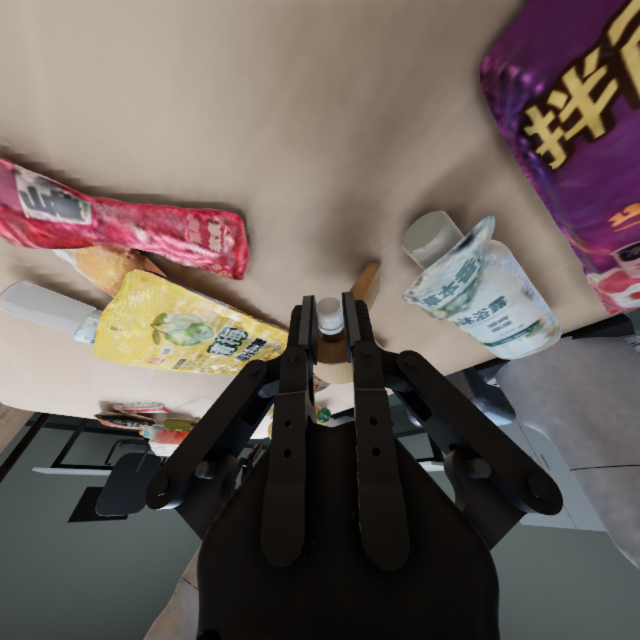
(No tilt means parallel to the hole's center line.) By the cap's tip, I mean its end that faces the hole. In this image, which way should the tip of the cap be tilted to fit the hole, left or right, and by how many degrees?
Right, 3.8 degrees

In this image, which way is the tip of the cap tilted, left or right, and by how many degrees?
Left, 3.8 degrees

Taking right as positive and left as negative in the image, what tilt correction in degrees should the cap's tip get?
3.8°

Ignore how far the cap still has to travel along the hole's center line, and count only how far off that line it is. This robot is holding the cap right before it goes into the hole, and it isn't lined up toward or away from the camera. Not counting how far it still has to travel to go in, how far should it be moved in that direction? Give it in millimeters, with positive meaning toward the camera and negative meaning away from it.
-6.2 mm

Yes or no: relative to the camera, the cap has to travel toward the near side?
No
